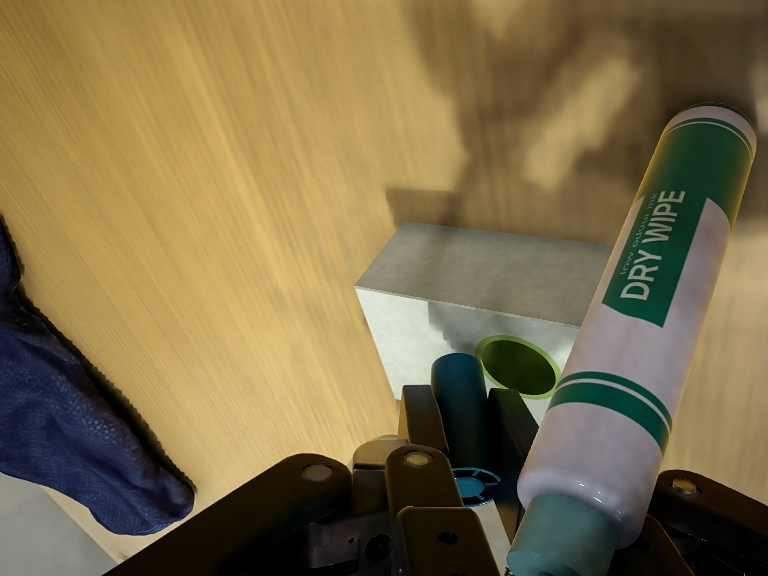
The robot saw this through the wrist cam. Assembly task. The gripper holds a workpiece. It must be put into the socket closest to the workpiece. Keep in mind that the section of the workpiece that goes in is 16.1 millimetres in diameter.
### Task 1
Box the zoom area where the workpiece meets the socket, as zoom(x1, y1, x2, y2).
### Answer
zoom(300, 250, 590, 540)
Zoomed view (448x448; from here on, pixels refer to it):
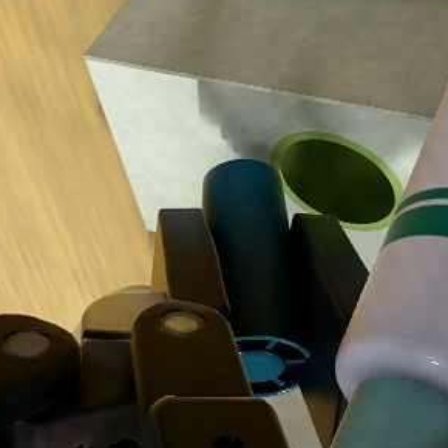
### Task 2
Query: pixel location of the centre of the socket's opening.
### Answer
[336, 182]
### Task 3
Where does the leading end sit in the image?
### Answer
[242, 183]
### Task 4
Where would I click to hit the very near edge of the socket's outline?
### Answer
[355, 150]
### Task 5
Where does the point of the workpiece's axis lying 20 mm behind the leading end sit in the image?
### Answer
[248, 281]
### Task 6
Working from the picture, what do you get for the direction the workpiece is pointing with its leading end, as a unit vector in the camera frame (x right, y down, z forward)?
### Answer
[0.03, -0.70, 0.72]
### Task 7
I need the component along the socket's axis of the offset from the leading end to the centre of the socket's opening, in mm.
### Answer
7.5
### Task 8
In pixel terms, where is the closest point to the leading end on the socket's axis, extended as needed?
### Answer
[320, 214]
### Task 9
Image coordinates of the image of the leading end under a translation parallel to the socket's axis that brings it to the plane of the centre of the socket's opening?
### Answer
[259, 152]
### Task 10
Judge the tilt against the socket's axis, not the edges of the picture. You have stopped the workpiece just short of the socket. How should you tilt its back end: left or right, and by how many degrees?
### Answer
Left, 26°
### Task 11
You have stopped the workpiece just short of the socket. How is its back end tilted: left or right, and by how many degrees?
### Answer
Right, 26°
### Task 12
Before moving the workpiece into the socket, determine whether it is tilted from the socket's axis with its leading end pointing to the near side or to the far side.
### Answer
far side
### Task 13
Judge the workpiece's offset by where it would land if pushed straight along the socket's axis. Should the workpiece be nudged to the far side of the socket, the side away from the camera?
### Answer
No
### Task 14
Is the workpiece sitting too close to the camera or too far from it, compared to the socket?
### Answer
Too far
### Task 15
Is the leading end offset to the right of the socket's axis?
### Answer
no
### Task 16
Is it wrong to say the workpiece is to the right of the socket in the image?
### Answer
Yes
